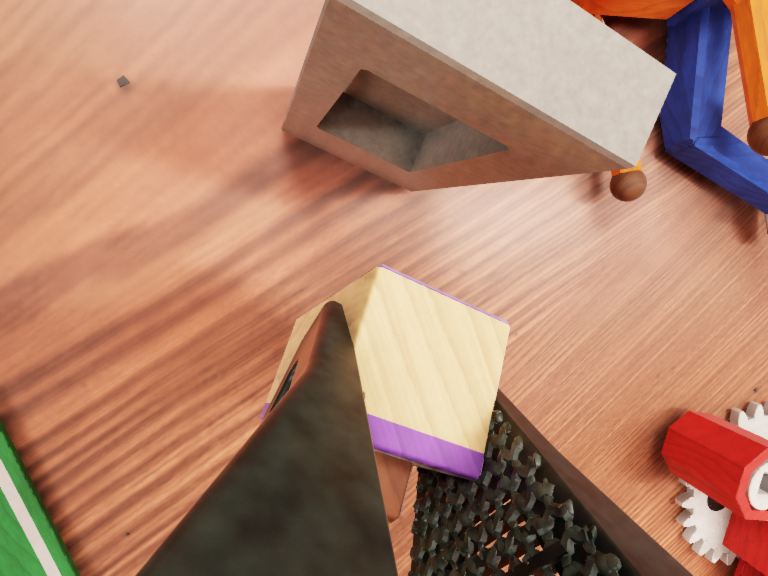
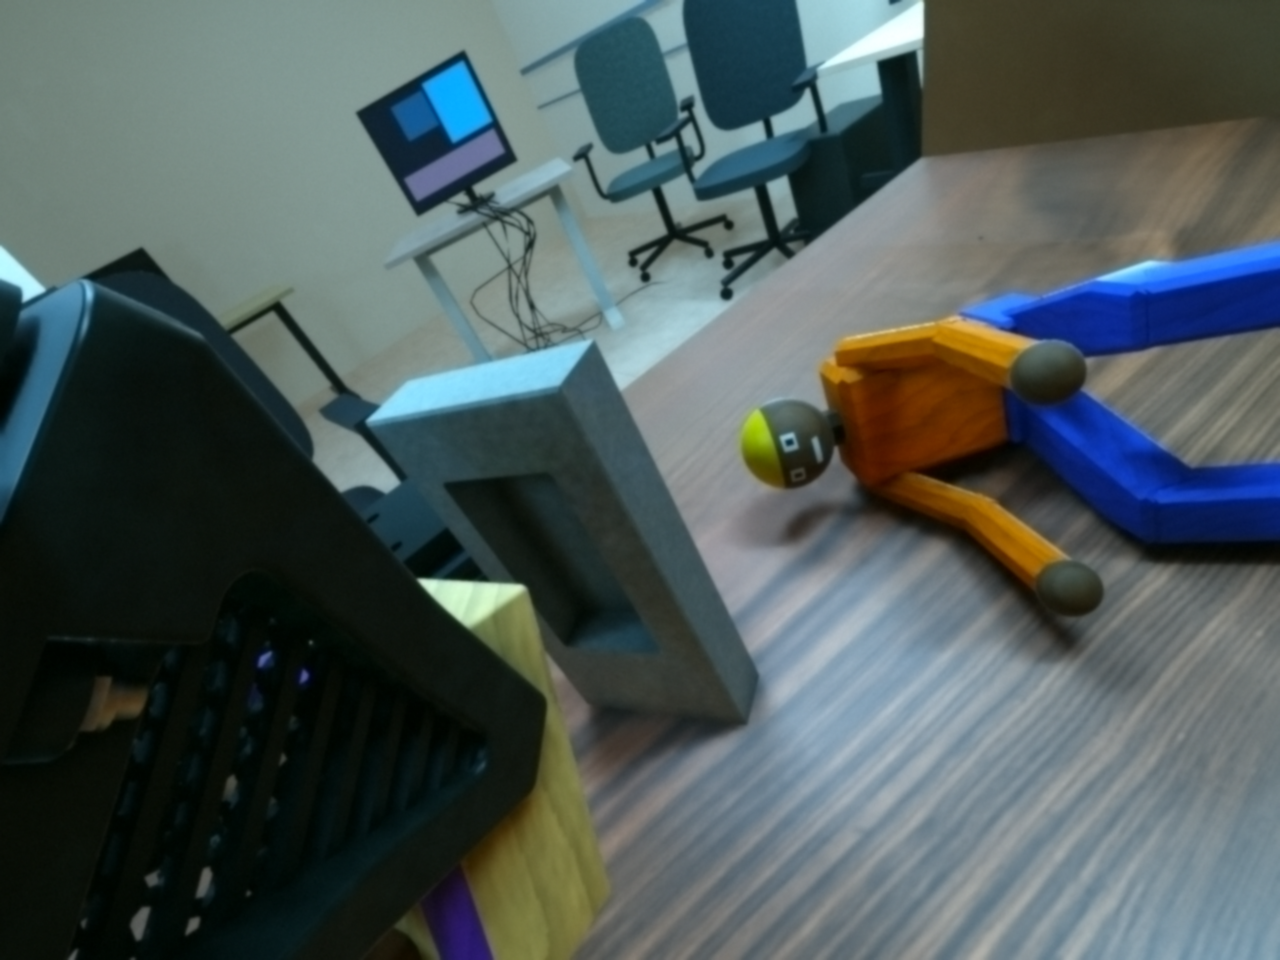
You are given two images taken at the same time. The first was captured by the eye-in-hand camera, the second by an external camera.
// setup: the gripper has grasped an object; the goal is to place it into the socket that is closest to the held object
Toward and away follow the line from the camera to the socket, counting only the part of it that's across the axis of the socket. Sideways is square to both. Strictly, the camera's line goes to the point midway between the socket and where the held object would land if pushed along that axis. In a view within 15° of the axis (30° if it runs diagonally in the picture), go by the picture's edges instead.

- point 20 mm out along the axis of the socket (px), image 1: (362,209)
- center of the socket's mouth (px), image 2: (558,573)

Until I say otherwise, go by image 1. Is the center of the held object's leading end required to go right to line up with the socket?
no

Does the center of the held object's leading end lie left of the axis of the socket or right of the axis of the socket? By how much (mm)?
right, 16 mm
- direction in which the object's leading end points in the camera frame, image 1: [0.28, -0.90, 0.34]
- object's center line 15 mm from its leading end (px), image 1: (367,375)

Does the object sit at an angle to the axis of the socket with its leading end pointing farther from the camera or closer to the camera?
farther
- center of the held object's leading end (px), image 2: (509,732)
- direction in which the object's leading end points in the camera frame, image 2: [0.49, -0.32, 0.81]

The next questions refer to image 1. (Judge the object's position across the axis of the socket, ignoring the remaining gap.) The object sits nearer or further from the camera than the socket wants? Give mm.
Nearer, 1 mm.
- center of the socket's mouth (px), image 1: (392,135)
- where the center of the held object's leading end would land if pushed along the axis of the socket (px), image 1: (450,158)
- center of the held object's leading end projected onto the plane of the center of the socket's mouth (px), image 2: (597,558)
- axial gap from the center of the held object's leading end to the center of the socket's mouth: 43 mm
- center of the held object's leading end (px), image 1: (384,318)
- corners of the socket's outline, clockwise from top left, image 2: (440,482), (549,471), (663,654), (564,646)

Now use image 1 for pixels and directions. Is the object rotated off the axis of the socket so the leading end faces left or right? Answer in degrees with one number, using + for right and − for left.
-4

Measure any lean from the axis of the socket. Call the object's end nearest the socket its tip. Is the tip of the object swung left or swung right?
It's swung left.

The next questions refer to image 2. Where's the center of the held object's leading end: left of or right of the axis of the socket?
right

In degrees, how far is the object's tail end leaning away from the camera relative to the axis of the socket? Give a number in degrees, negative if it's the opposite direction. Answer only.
-16

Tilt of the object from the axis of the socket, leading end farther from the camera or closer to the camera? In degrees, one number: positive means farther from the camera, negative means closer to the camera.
16
